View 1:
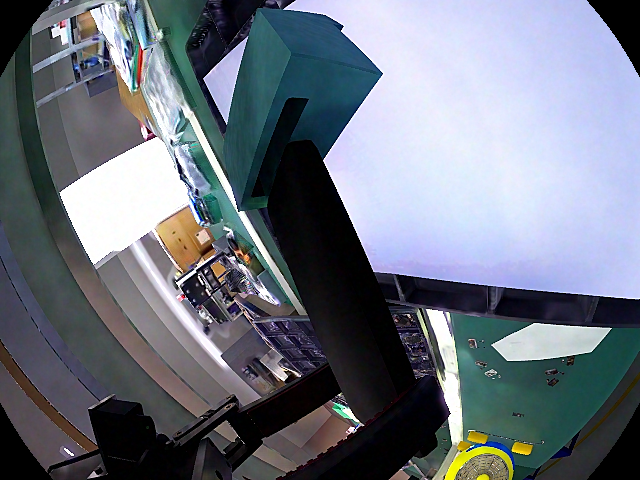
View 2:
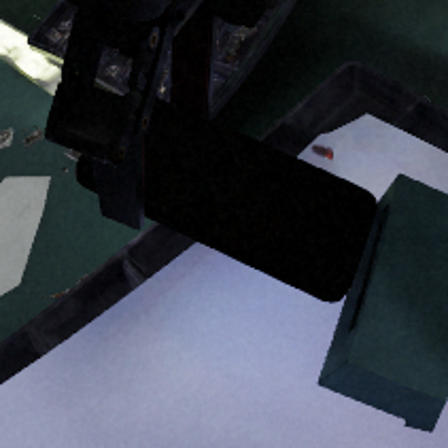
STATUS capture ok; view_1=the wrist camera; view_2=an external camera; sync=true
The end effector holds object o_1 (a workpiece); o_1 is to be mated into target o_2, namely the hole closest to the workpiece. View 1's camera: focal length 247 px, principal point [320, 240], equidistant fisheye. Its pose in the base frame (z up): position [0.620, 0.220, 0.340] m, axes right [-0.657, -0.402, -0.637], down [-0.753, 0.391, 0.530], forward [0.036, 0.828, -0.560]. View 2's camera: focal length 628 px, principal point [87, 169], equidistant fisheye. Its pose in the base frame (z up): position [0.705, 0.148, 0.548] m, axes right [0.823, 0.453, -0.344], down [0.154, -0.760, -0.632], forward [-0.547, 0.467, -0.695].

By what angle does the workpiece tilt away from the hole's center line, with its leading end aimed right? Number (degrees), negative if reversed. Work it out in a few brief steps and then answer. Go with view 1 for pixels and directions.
Leading end at [281, 176]
50 mm back along its center line: [316, 263]
If it were straight, that would be at [315, 262]
The difference has a component of 0.8 px right
At about 2.08 px/mm, that's 0.8 / 2.08 = 0.4 mm
Its tail end leans asin(0.4 / 50) = 0° that way
Final answer: 0
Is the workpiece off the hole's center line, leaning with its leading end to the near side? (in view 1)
Yes
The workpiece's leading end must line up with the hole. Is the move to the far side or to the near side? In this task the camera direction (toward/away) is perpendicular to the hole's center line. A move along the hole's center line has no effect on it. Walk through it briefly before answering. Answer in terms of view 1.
View 1: leading end at [281, 176], hole at [273, 157]
View 2: leading end at [363, 249], hole at [370, 265]
Let g be the gap along the axis, d the offset away from view 1's camera, and s the offset to the right in view 1
s ≈ 0.4 mm
In view 1 it looks 11.2 mm out along the axis: 0.81 g + 0.59 d = 11.2
In view 2 it looks 6.7 mm out along the axis: 0.98 g + 0.19 d + 0.11 s = 6.7
Solving: g = 4.2 mm, d = 13.2 mm
Final answer: Near side
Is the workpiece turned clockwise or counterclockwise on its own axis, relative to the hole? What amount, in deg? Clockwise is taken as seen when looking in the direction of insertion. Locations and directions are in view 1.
7° counterclockwise
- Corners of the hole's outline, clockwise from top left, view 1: [287, 97], [309, 98], [265, 195], [250, 198]
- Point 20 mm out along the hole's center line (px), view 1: [285, 189]
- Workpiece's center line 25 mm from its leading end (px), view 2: [321, 229]
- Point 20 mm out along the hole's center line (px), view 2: [335, 250]
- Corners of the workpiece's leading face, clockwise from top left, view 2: [380, 201], [349, 293], [343, 301], [374, 210]
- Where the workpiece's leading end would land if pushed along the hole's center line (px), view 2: [370, 252]
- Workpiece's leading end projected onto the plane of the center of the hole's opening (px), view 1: [278, 170]
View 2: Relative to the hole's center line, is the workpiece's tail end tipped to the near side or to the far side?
Far side
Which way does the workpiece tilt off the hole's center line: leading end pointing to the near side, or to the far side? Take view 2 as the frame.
Near side
